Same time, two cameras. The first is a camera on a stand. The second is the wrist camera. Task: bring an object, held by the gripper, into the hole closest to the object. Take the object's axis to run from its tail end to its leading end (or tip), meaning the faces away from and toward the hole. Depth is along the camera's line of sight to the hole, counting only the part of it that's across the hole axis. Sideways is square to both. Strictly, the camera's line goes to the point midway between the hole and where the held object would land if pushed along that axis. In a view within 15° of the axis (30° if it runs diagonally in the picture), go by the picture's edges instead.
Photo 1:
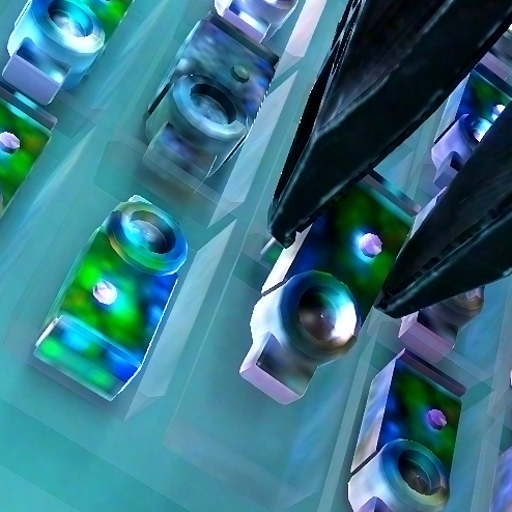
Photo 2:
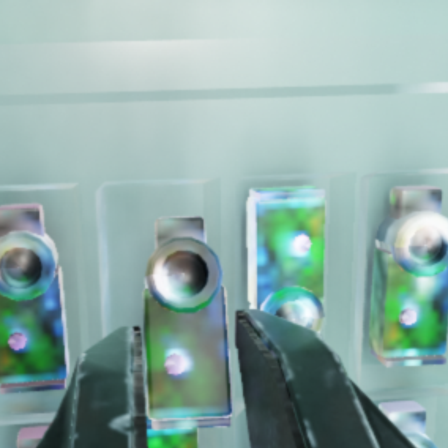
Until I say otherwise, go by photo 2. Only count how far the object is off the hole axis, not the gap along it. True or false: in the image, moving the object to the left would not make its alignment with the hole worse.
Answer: True
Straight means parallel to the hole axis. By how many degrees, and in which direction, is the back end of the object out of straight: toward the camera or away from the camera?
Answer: 21.9°, toward the camera
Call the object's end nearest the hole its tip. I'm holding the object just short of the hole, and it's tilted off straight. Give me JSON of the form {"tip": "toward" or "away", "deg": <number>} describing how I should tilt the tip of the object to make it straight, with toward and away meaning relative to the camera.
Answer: {"tip": "toward", "deg": 21.9}
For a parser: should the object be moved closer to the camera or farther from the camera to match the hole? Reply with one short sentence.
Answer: It should be moved closer to the camera.
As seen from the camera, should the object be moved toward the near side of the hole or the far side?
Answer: near
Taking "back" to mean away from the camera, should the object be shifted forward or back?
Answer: forward
